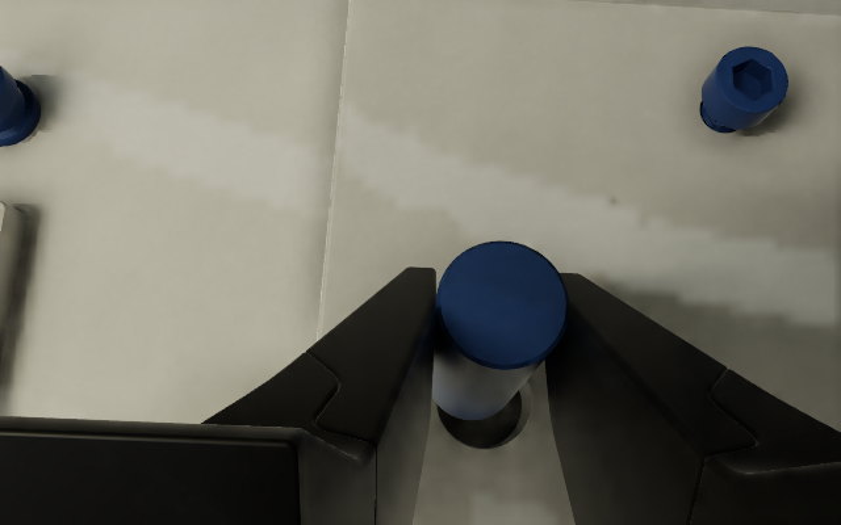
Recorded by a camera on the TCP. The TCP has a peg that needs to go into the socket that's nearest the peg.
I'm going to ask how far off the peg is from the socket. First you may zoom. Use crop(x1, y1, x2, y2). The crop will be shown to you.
crop(350, 200, 620, 470)
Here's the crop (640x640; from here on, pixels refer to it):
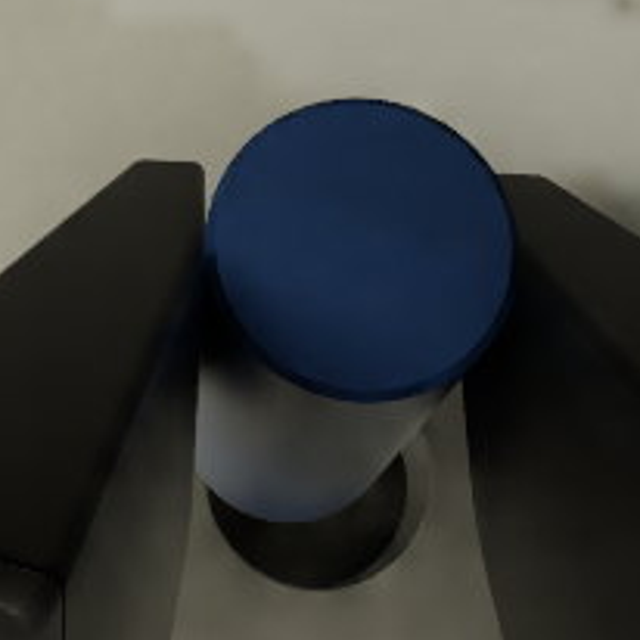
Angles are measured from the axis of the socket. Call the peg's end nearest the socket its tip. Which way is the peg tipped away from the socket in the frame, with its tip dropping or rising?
dropping
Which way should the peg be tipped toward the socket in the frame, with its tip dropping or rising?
rising
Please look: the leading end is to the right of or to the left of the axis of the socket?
left
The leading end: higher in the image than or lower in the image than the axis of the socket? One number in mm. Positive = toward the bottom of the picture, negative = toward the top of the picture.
-4
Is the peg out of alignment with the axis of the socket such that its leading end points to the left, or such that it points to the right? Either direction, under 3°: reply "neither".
neither
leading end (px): (287, 416)
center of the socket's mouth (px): (318, 474)
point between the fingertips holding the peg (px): (306, 250)
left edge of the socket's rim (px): (205, 474)
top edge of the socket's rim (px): (316, 361)
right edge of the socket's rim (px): (430, 474)
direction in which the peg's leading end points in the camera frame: [-0.02, 0.31, 0.95]
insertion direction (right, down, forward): [0.00, 0.23, 0.97]
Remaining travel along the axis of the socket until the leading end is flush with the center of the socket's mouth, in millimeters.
Can't tell exactly from nearly end-on: probably 0 to 10 mm. A side view would settle it.
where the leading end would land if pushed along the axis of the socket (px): (286, 417)
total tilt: 5°
